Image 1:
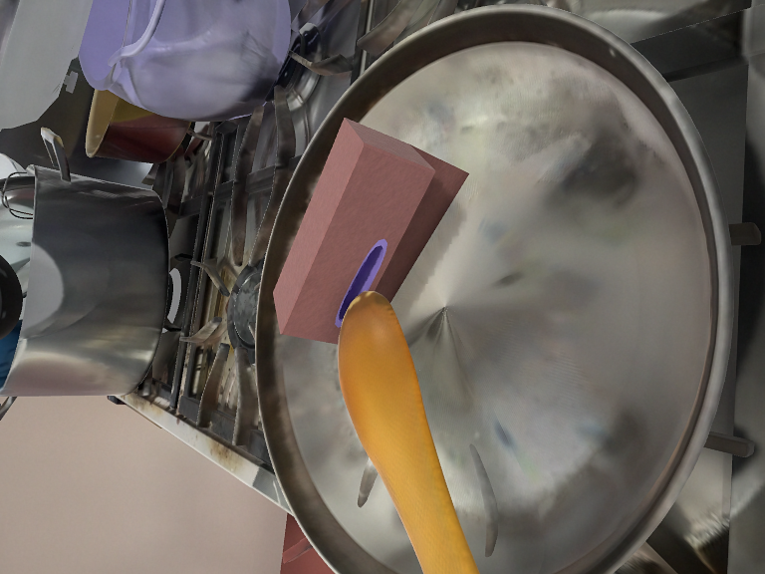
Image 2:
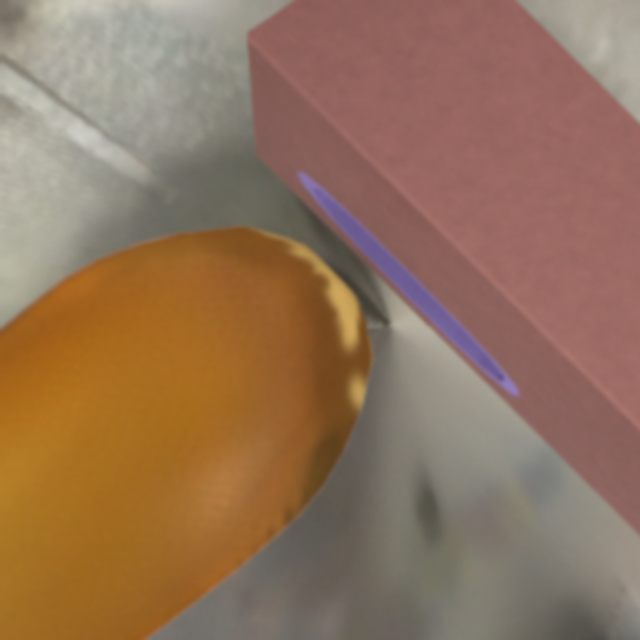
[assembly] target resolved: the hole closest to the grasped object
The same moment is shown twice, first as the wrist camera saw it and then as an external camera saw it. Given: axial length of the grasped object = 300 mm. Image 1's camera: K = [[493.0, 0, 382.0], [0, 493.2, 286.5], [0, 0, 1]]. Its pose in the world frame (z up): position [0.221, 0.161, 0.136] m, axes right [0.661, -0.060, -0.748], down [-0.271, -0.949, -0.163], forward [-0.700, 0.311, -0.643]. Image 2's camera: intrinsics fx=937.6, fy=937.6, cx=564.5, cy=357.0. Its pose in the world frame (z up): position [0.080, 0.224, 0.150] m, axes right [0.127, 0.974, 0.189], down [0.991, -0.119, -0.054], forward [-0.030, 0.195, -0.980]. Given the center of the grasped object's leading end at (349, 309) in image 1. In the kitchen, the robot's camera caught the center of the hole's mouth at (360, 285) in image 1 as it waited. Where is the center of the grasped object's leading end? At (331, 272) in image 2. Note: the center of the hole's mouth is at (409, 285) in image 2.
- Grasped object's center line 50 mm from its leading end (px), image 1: (381, 393)
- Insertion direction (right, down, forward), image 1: [-0.28, -0.55, 0.79]
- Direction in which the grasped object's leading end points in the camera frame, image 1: [-0.28, -0.56, 0.78]
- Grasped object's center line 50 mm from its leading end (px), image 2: (41, 514)
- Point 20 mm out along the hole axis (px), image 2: (312, 371)
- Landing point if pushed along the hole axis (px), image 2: (372, 238)
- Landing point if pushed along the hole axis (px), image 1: (345, 298)
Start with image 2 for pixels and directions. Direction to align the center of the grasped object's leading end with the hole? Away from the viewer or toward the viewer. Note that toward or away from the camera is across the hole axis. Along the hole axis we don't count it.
Away
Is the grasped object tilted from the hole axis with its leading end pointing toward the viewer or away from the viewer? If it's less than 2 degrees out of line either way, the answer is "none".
none
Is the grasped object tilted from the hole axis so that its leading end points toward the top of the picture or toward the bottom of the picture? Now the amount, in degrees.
0 degrees
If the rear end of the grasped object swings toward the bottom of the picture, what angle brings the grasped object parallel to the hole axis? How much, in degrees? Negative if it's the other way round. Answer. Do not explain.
0
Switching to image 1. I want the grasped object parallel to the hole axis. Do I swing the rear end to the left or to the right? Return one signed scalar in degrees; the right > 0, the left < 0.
0
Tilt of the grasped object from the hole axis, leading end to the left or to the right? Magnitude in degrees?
0 degrees
